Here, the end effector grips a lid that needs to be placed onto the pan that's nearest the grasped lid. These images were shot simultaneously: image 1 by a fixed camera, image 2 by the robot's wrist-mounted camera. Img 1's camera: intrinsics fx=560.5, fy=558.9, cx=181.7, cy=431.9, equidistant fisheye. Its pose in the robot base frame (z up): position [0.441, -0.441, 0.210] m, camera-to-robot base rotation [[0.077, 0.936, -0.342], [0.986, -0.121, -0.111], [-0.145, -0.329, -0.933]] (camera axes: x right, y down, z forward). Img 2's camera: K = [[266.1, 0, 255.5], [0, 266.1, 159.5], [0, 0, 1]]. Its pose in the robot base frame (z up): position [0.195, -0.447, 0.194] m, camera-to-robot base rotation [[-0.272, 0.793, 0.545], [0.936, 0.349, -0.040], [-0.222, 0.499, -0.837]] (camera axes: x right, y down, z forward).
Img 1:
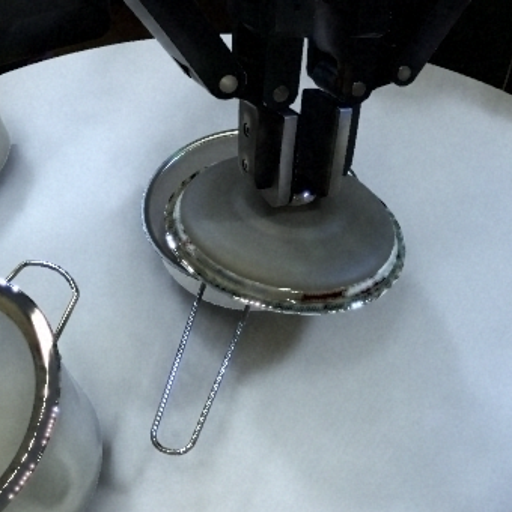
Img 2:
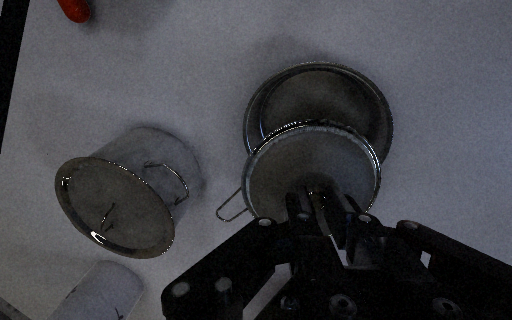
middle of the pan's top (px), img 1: [252, 197]
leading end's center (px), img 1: [287, 223]
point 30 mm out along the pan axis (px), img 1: [248, 147]
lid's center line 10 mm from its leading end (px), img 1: [290, 203]
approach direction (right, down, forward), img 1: [0.15, 0.33, 0.93]
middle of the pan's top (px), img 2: [312, 138]
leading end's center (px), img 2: [309, 185]
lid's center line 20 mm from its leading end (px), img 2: [314, 202]
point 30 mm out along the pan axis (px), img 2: [310, 160]
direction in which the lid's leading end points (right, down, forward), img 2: [0.02, -0.43, 0.90]
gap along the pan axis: 13.2 mm
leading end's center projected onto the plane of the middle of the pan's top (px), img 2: [310, 175]
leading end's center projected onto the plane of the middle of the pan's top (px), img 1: [286, 244]
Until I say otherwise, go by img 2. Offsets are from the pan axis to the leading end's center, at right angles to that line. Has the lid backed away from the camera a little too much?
Yes
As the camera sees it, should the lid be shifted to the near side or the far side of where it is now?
the near side
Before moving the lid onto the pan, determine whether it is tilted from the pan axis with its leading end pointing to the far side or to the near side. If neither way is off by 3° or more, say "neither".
far side
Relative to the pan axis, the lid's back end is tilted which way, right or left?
right
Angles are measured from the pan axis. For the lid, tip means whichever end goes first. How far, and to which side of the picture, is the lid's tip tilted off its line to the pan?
11° to the left
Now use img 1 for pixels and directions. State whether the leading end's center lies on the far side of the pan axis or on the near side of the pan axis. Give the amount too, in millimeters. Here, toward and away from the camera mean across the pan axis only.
near side, 26.5 mm
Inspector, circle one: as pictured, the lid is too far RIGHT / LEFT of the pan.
Right
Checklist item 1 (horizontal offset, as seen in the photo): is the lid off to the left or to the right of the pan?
Right
